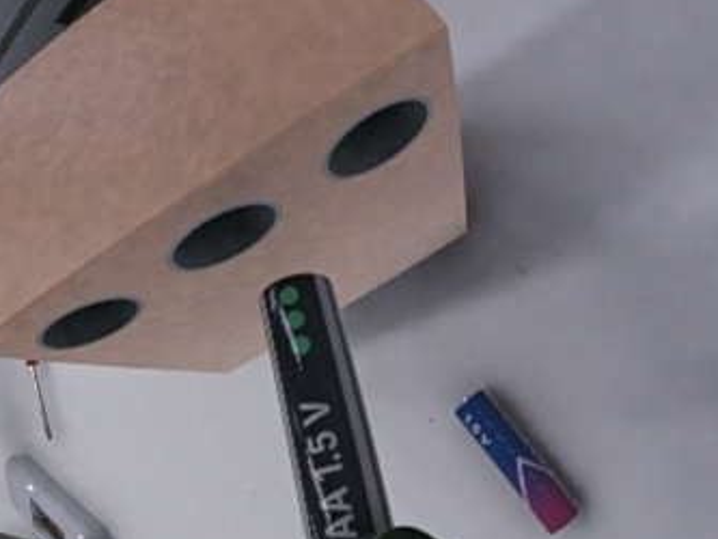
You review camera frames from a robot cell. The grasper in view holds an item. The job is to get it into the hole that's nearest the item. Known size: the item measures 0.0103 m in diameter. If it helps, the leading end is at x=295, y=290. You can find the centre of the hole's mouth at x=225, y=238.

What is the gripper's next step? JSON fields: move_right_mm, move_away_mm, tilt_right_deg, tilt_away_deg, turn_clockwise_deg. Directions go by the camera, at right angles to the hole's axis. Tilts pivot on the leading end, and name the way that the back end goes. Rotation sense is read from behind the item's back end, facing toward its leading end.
{"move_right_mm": -5.3, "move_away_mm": -0.2, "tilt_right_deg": 13, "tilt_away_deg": 14, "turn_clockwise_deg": 0}
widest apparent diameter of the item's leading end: 76 px
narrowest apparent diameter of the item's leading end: 37 px
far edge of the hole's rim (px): x=236, y=255
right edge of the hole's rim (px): x=275, y=211
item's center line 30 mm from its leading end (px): x=345, y=509
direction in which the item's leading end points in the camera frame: [-0.14, -0.82, 0.55]
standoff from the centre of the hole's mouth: 11.5 mm
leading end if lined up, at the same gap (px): x=260, y=307
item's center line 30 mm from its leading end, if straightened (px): x=399, y=489
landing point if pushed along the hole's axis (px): x=258, y=221
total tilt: 19 degrees
